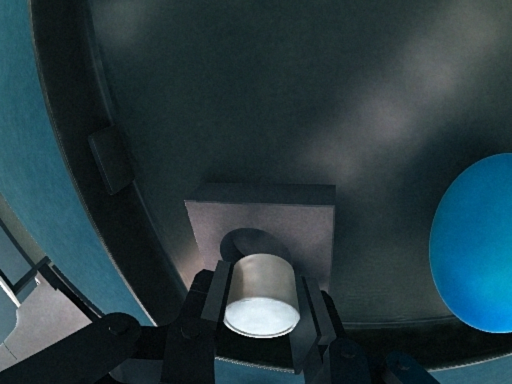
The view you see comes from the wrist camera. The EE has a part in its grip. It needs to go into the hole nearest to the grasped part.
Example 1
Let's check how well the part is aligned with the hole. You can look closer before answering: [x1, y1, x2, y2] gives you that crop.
[200, 160, 380, 340]
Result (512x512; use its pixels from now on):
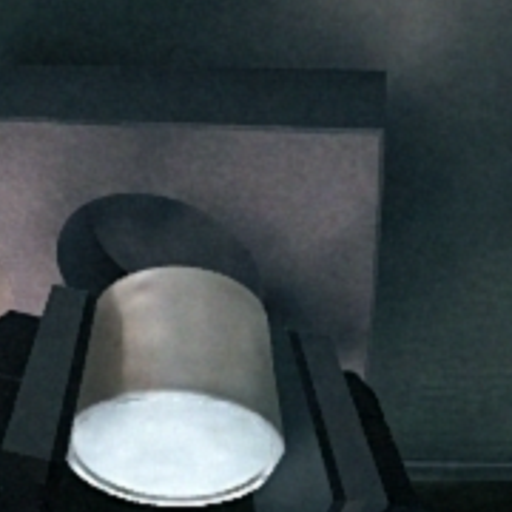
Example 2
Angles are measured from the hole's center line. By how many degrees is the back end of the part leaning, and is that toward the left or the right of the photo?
12.6°, toward the right.
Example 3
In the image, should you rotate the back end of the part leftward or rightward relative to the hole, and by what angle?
Leftward, 12.6°
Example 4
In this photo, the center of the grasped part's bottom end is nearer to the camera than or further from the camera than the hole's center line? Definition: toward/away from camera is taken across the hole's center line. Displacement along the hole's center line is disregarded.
further
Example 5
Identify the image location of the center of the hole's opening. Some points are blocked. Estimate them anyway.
(156, 280)
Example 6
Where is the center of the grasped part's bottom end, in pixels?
(179, 327)
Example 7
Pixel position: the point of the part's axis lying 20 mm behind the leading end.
(173, 433)
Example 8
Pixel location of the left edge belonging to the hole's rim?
(57, 239)
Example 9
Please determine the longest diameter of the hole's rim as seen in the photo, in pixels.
215 px
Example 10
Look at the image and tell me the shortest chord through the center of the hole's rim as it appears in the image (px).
148 px
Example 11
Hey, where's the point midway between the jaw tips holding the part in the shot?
(176, 386)
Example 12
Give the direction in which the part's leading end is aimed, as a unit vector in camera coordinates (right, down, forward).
[0.06, -0.49, 0.87]
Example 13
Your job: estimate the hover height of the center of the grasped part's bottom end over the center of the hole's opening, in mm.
6 mm
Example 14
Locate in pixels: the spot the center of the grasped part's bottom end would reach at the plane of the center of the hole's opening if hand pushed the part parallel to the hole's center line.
(188, 302)
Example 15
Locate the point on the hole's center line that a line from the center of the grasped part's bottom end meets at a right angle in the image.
(145, 304)
